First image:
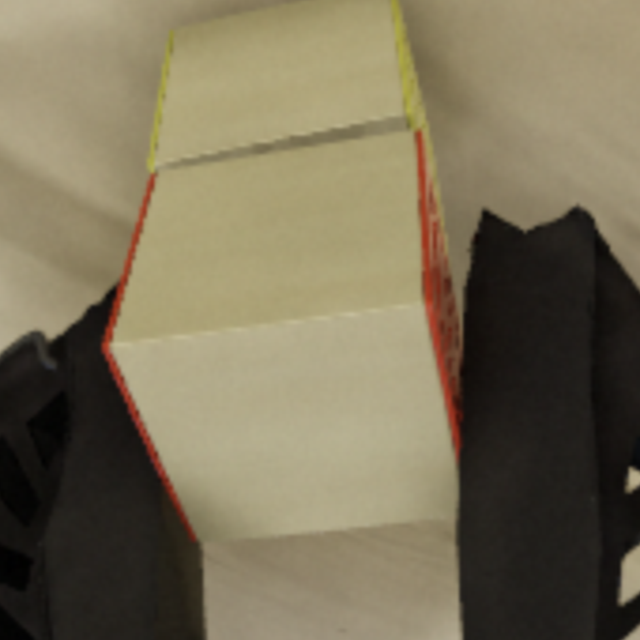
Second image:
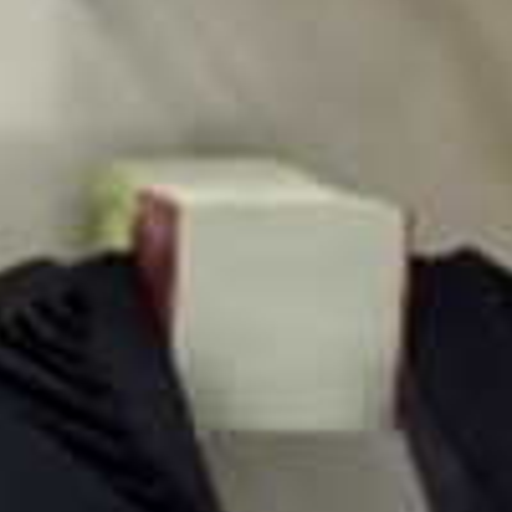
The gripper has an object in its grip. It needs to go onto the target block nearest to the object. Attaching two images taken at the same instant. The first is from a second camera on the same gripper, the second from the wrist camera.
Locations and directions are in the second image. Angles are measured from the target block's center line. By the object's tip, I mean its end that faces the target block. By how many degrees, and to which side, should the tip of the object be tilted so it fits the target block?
2° to the left
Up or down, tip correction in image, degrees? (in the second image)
Up 6°
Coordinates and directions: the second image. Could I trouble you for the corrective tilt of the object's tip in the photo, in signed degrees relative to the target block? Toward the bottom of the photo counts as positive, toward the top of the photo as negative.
-6°
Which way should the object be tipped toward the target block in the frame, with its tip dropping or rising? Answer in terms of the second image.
rising
